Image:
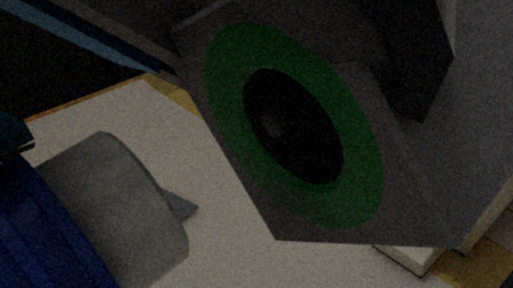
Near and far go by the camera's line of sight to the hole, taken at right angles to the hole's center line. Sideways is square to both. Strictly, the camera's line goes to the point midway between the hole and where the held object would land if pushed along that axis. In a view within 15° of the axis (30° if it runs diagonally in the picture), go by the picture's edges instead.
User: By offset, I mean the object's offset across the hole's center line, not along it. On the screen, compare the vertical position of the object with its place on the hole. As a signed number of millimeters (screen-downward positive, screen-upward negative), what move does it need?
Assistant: +7.6 mm

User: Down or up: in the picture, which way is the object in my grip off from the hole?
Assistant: up

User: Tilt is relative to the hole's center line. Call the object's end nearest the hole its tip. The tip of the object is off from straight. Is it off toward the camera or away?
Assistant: toward

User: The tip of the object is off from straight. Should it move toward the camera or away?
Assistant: away

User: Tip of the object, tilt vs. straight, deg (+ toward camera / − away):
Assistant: 8°

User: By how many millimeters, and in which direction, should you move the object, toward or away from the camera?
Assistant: 3.5 mm toward the camera

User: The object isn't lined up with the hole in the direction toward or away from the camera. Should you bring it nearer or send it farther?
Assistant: Nearer

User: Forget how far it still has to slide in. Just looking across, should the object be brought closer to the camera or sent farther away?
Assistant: closer
